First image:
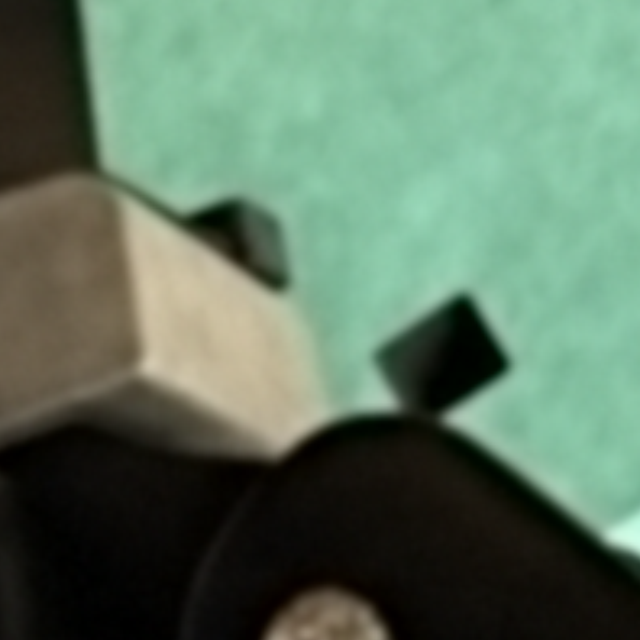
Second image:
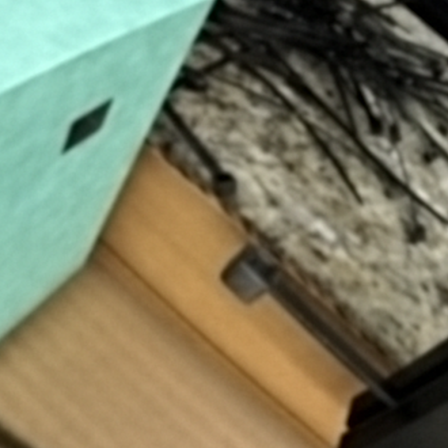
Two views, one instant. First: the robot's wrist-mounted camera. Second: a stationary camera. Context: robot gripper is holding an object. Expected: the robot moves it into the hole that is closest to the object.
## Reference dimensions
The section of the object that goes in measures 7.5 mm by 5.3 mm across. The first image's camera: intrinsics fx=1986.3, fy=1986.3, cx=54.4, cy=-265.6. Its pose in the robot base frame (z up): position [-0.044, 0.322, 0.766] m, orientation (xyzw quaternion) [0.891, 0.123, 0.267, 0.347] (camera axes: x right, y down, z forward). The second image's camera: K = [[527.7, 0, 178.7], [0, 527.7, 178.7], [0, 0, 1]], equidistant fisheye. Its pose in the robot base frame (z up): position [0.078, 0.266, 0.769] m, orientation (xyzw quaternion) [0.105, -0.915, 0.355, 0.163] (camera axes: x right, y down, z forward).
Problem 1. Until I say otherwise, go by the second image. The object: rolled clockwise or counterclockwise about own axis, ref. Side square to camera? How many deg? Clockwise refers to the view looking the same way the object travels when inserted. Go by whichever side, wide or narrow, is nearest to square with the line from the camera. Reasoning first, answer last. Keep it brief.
Across its leading end, its midline runs from (223, 266) to (243, 246)
Square to the camera, that would run from (221, 269) to (244, 244)
So it's rolled about 32° counterclockwise
Answer: counterclockwise, 32°

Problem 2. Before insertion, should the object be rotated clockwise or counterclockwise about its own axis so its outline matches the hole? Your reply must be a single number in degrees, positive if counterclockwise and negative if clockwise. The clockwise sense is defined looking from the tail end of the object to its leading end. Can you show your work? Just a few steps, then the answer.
Across its leading end, its midline runs from (223, 266) to (243, 246)
Matched to the hole, that would run from (225, 264) to (241, 248)
So it's rolled about 16° clockwise
Answer: 16

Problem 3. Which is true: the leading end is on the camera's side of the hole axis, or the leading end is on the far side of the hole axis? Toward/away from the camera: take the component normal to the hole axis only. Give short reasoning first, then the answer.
The second image: leading end at (233, 256), hole at (87, 126)
The first image: leading end at (251, 270), hole at (441, 360)
Let g be the gap along the axis, d the offset away from the second image's camera, and s the offset downward in the second image
s ≈ 1.0 mm
In the second image it looks 29.0 mm out along the axis: 0.94 g + 0.34 d = 29.0
In the first image it looks 14.5 mm out along the axis: 0.38 g + 0.92 d + 0.1 s = 14.5
Solving: g = 29.6 mm, d = 3.4 mm
Answer: far side

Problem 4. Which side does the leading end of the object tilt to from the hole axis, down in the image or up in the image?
up

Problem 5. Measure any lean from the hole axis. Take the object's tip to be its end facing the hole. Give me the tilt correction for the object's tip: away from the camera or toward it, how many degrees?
Away from the camera, 2°

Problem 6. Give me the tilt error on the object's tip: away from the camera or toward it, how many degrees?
Toward the camera, 2°
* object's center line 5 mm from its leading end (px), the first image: (218, 253)
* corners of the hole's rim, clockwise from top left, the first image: (374, 354), (464, 291), (510, 368), (417, 431)
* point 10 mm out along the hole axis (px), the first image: (394, 341)
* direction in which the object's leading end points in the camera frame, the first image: [0.53, 0.44, 0.72]
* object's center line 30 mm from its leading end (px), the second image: (369, 381)
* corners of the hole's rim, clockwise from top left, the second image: (72, 122), (113, 98), (100, 129), (61, 154)
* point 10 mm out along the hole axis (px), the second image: (135, 166)
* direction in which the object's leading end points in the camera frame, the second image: [-0.73, -0.67, 0.11]
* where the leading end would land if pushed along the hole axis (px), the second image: (88, 135)
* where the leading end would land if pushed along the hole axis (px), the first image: (406, 338)
